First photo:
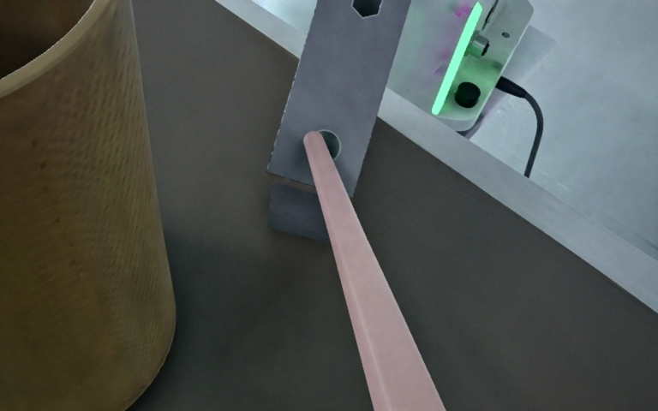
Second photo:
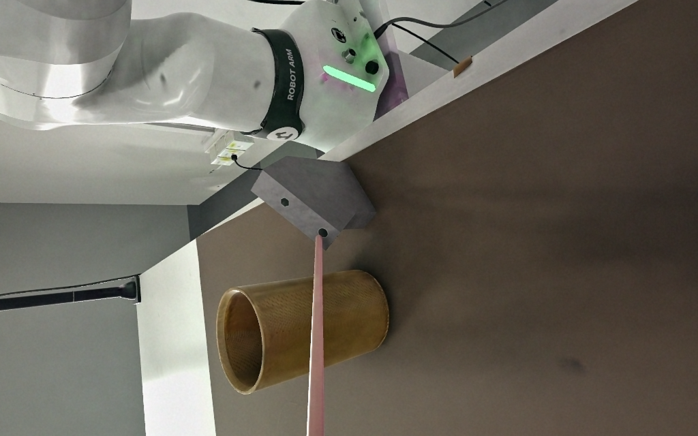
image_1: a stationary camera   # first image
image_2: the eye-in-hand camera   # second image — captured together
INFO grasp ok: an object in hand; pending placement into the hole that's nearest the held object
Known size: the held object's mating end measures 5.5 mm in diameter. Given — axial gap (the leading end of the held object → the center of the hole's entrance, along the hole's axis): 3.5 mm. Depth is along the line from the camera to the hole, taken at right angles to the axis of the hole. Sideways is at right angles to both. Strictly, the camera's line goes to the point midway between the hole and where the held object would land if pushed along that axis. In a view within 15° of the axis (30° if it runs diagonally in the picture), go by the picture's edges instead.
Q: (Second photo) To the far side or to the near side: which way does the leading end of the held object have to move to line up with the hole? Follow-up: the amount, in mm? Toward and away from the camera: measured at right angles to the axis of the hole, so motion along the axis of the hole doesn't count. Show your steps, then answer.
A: Leading end at [318, 236], hole at [323, 232]
Gap along the axis ≈ 3.5 mm
Pushed straight in, it lands at [320, 235]
Its miss has a component of 3.3 px to the far side
Scale that way ≈ 0.99 px/mm
Offset = 3.3 / 0.99 = 3.3 mm
So: 3.3 mm to the near side
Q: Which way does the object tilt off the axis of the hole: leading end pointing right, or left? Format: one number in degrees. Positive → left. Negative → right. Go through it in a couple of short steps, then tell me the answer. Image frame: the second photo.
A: Leading end at [318, 236]
50 mm back along its center line: [318, 272]
If it were straight, that would be at [291, 267]
The difference has a component of 22.7 px right
At about 1.4 px/mm, that's 22.7 / 1.4 = 16.2 mm
Its back end leans asin(16.2 / 50) = 19° that way, so its leading end points left
So: 19
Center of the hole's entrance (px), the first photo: [324, 146]
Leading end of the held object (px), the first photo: [313, 139]
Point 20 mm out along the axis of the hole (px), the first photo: [327, 137]
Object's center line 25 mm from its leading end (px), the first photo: [323, 168]
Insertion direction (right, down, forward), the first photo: [-0.05, 0.01, 1.00]
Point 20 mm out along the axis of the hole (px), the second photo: [313, 243]
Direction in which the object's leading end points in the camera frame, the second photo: [-0.06, -0.46, 0.89]
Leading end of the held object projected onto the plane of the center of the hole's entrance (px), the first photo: [312, 141]
